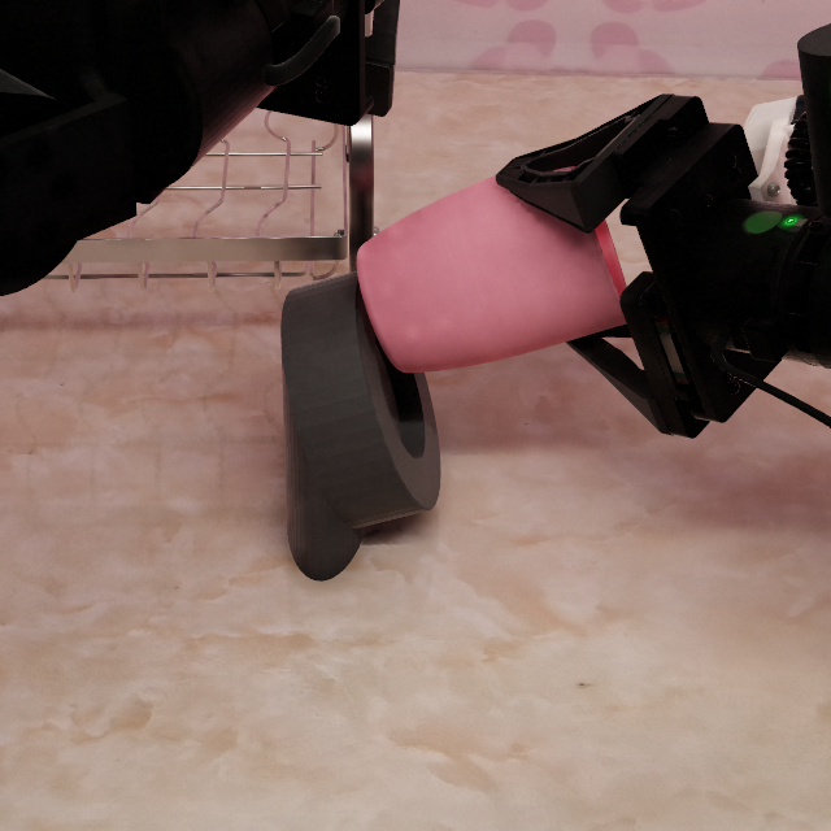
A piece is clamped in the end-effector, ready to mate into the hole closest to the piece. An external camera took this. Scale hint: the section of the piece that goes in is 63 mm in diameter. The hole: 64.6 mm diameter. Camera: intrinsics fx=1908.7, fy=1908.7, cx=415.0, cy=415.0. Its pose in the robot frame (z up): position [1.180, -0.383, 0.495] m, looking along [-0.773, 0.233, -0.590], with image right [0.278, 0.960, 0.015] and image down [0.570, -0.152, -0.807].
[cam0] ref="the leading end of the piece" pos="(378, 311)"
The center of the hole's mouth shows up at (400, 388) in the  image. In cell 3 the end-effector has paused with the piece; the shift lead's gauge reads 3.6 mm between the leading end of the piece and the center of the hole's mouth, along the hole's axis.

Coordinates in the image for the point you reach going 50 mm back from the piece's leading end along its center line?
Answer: (487, 273)
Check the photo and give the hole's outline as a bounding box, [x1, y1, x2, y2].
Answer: [375, 317, 425, 459]
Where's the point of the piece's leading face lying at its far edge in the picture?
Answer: (391, 309)
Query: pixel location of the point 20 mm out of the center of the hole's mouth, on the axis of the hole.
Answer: (443, 377)
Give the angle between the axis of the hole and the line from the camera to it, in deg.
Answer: 76.5°
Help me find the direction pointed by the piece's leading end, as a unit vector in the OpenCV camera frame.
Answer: [-0.93, 0.31, 0.19]
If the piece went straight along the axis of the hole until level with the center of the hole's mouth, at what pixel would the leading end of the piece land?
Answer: (371, 313)
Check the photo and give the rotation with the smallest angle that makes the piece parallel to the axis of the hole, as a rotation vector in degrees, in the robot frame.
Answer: [-2, 2, -4]
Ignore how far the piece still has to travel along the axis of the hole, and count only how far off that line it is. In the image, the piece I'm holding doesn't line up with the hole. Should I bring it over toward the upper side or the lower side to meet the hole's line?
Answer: lower
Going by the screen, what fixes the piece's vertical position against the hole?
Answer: Bring it lower
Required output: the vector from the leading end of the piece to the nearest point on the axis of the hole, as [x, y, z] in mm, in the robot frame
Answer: [8.0, 11.5, -36.5]
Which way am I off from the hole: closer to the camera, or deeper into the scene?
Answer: Closer to the camera.
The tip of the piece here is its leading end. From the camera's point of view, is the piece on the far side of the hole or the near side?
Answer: The near side
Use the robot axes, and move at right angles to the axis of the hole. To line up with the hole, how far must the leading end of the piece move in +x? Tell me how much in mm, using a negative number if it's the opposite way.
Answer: 8
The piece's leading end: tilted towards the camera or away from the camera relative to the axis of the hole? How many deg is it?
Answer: towards, 2.2°
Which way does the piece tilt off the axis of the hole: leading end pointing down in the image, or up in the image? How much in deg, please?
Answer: down, 3.9°
